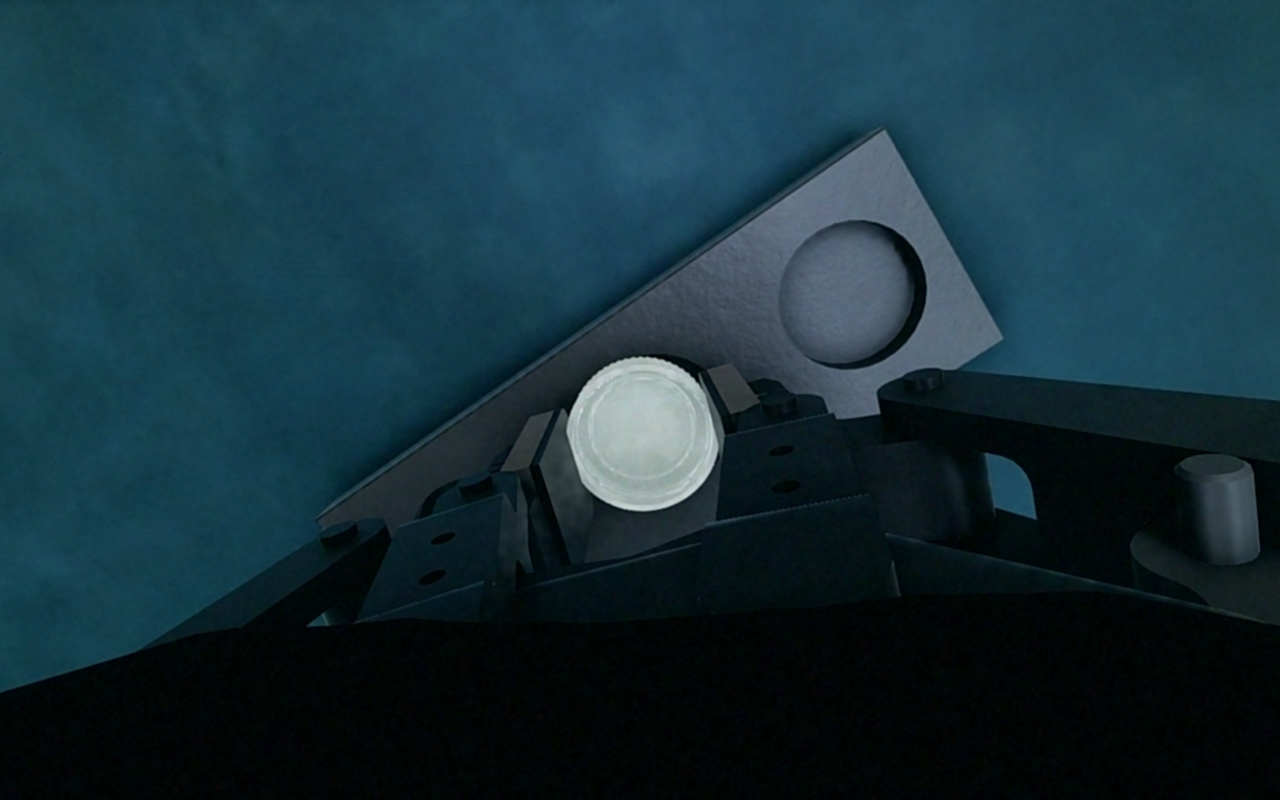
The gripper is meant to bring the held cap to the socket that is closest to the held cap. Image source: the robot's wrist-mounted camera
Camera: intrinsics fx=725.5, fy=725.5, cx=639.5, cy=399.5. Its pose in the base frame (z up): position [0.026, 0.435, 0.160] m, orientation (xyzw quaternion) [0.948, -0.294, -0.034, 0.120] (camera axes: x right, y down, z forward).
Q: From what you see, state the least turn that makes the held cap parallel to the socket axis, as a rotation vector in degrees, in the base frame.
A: [0, 0, 0]

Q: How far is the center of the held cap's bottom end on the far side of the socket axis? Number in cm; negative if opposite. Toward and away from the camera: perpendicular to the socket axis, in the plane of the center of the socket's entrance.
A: -0.05

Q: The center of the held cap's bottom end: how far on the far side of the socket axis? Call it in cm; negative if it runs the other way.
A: -0.05

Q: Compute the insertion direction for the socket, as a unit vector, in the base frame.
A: [0.00, 0.00, -1.00]

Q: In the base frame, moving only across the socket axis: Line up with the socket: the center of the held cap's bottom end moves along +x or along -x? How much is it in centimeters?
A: +x, 0.26 cm

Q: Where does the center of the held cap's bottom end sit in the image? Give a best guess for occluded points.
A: [642, 424]

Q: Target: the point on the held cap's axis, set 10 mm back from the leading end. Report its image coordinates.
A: [642, 438]

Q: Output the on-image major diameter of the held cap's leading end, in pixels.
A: 139 px

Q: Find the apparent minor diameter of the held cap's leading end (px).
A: 133 px

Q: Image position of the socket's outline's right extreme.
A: [729, 419]

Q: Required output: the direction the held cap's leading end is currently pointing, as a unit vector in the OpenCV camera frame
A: [-0.01, -0.24, 0.97]

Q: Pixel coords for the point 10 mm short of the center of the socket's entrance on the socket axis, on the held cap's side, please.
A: [659, 438]

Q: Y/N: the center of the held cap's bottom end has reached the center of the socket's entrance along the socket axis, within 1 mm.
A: yes

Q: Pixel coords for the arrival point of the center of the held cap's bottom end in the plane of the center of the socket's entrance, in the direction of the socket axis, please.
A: [642, 423]

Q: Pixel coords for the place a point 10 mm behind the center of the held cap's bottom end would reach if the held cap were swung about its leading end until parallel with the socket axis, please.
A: [642, 438]
